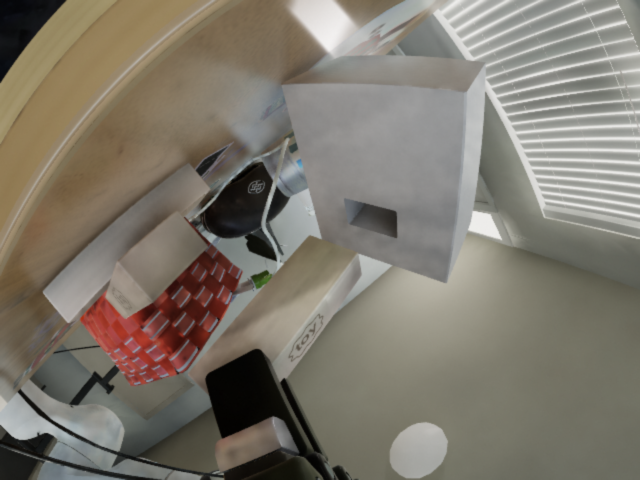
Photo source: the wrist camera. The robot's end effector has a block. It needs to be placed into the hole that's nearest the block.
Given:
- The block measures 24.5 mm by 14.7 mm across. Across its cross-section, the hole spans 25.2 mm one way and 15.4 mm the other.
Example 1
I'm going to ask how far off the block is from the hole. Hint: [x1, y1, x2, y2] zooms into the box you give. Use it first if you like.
[170, 160, 410, 400]
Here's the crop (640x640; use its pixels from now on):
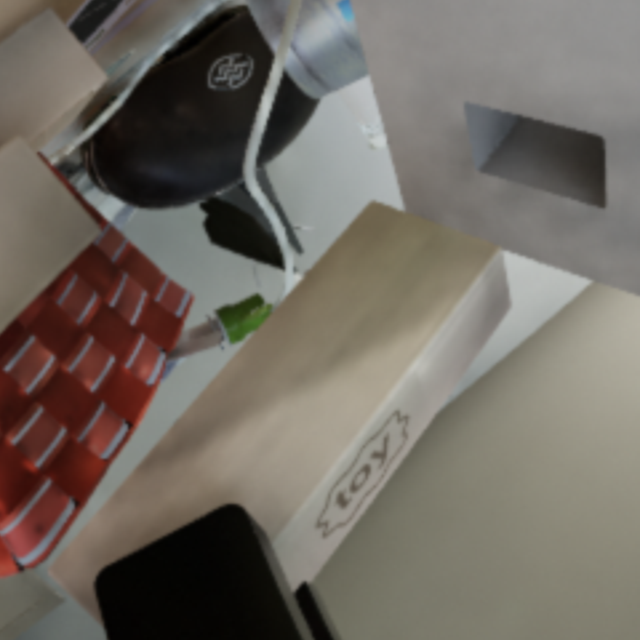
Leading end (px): [442, 251]
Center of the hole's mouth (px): [535, 154]
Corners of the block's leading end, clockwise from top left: [371, 197], [503, 245], [513, 306], [390, 257]
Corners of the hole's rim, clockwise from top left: [462, 101], [604, 136], [606, 209], [475, 170]
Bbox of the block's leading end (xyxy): [371, 197, 513, 306]
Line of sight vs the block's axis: 60°
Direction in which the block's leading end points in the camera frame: [0.56, -0.66, 0.50]
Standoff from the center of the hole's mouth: 19.9 mm
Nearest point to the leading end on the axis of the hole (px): [473, 236]
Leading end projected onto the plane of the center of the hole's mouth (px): [503, 173]
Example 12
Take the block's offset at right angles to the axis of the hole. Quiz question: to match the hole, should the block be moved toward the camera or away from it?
Toward it
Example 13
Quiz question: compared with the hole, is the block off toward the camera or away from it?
Away from it
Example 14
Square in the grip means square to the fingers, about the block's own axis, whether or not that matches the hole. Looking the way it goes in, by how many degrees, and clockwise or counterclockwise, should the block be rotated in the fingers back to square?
It should be rotated 5° counterclockwise back to square.
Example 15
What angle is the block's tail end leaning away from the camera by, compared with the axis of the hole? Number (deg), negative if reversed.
2
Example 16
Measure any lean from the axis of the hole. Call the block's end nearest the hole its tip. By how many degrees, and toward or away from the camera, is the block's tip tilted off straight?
2 degrees, toward the camera.
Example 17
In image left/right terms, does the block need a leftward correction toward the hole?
No
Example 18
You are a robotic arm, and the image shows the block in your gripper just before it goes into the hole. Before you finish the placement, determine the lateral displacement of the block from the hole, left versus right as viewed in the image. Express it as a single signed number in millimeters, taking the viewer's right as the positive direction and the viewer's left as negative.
-2.4 mm
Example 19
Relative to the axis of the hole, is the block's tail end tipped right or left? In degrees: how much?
0°
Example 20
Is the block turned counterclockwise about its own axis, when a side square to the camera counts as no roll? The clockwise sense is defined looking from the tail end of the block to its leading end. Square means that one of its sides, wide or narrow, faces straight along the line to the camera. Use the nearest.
Yes
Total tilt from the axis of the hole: 2°
